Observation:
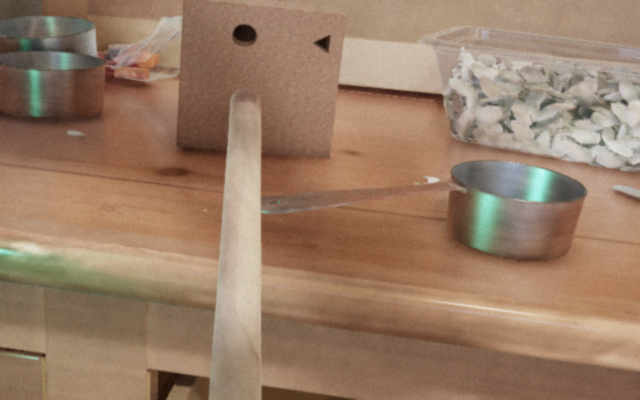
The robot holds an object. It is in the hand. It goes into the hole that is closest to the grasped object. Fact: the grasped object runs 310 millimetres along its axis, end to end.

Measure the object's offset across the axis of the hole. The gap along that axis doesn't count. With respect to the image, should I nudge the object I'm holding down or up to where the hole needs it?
up

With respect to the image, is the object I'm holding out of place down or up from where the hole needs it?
down

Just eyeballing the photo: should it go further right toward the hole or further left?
It should go further left.

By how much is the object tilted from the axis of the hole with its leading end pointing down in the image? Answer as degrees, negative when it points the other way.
-17
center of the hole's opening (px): [244, 36]
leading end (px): [245, 98]
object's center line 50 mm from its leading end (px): [243, 170]
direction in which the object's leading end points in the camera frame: [-0.06, -0.59, 0.81]
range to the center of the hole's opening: 44.4 cm
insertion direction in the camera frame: [-0.08, -0.33, 0.94]
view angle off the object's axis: 29°
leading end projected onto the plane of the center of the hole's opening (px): [249, 44]
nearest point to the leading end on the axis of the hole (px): [237, 86]
